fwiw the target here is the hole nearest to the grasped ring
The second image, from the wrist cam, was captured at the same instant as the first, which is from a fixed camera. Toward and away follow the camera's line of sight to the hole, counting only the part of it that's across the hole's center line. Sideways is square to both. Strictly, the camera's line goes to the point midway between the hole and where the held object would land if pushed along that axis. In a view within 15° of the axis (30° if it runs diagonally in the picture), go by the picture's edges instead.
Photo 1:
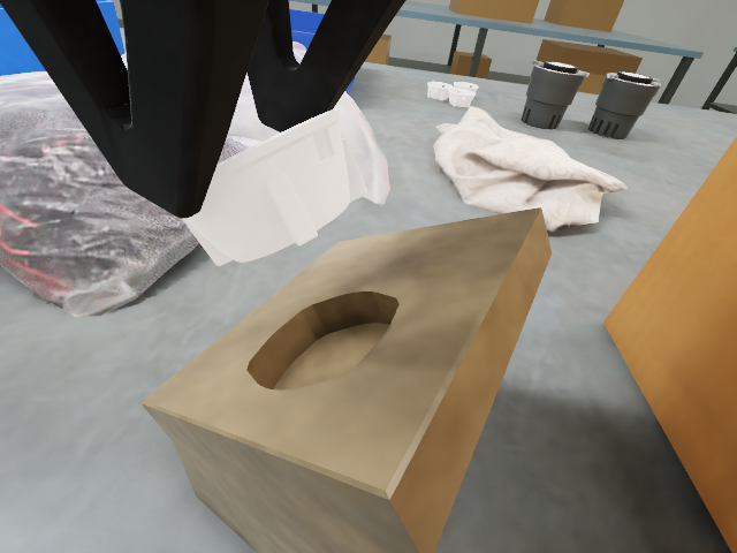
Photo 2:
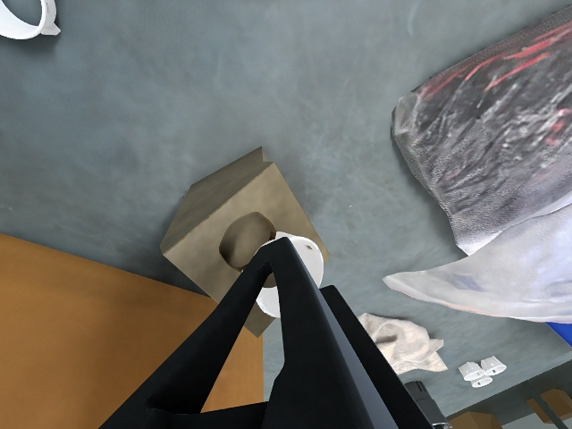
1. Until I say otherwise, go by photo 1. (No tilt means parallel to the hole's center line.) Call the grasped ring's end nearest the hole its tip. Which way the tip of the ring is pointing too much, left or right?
It points too much to the right.

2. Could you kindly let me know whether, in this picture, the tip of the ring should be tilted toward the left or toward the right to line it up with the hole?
The tip should be tilted toward the left.

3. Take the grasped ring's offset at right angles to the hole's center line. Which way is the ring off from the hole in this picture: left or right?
right

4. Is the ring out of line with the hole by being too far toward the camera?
No
